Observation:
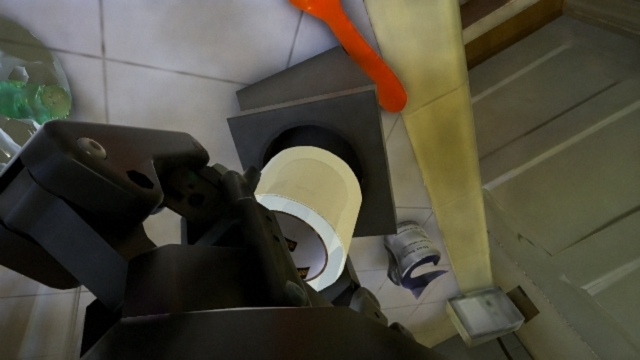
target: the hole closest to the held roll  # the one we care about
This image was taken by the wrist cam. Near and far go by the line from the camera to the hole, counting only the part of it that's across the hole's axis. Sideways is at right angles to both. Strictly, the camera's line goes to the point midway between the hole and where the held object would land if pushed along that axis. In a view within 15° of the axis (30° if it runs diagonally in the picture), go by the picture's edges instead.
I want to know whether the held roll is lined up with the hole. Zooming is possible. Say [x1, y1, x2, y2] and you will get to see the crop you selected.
[190, 80, 410, 300]
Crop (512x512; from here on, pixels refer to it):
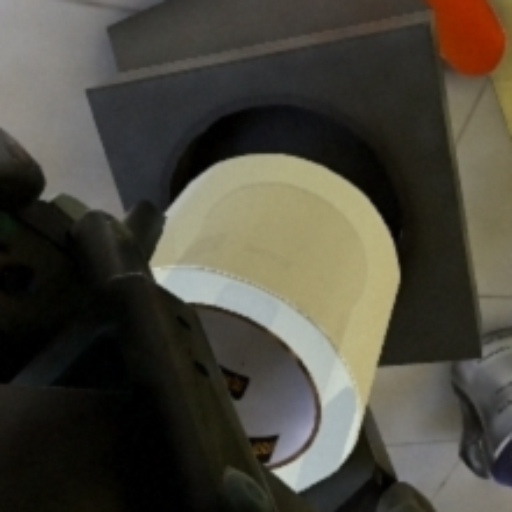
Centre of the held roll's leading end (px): (281, 260)
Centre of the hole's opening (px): (282, 221)
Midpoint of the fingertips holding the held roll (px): (229, 327)
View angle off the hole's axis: 26°
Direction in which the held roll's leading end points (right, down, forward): [0.25, -0.51, 0.82]
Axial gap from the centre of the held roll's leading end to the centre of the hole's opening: 7.4 mm
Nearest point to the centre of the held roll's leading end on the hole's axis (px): (275, 233)
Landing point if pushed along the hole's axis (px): (288, 247)
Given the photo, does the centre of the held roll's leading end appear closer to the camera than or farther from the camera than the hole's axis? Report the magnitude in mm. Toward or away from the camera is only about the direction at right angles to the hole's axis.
5.7 mm farther
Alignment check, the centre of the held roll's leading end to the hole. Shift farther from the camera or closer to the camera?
Closer
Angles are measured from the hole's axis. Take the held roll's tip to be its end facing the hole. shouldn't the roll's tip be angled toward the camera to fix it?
no
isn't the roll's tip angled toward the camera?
yes
